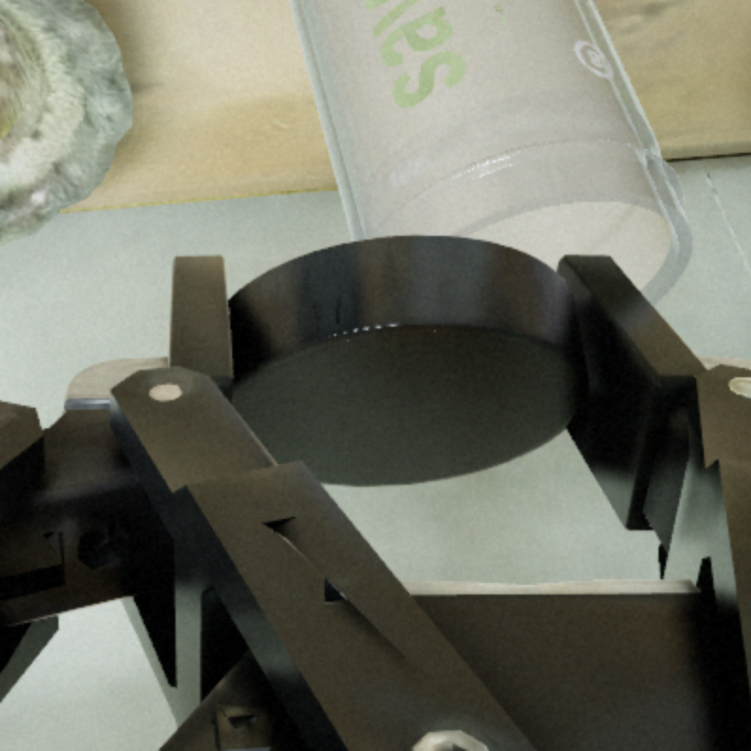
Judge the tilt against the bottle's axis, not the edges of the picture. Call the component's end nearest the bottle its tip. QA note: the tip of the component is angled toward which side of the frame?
Right
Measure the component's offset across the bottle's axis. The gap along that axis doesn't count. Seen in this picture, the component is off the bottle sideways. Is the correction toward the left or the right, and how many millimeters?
Toward the right, 21 mm
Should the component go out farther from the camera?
Yes
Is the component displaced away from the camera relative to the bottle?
No
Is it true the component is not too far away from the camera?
Yes
